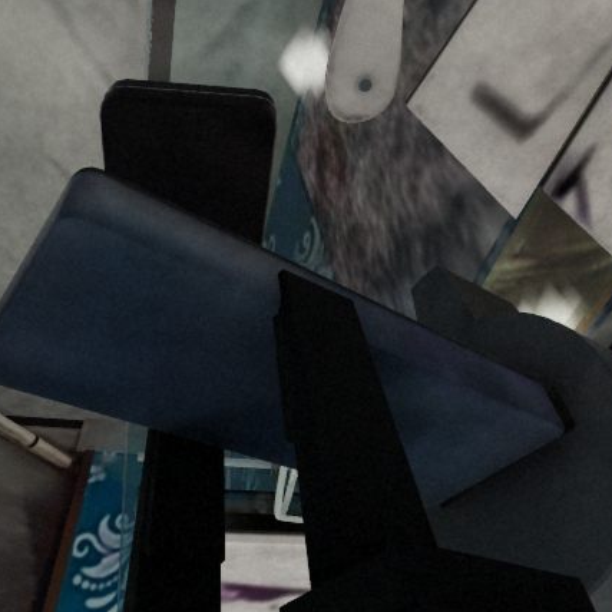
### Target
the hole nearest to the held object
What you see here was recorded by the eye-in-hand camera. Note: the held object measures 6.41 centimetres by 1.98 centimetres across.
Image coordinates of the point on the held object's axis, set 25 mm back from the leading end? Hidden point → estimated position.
(439, 430)
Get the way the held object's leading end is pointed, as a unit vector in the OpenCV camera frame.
[0.81, 0.43, 0.39]
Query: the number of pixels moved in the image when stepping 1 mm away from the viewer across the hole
2.3
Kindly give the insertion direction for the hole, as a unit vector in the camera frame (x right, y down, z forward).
[0.84, 0.42, 0.34]
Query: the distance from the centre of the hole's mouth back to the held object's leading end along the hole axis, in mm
4.7
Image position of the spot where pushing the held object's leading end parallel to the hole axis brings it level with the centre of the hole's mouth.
(494, 450)
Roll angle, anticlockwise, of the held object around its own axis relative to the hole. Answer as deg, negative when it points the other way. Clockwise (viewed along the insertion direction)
-1
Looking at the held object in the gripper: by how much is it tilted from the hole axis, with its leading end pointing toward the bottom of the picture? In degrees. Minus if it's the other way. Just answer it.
0
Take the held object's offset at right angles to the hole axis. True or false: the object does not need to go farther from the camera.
False
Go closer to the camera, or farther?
Farther.
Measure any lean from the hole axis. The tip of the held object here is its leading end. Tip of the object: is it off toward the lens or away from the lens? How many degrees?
Away from the lens, 4°
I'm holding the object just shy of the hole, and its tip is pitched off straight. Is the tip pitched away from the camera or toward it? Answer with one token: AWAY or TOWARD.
AWAY
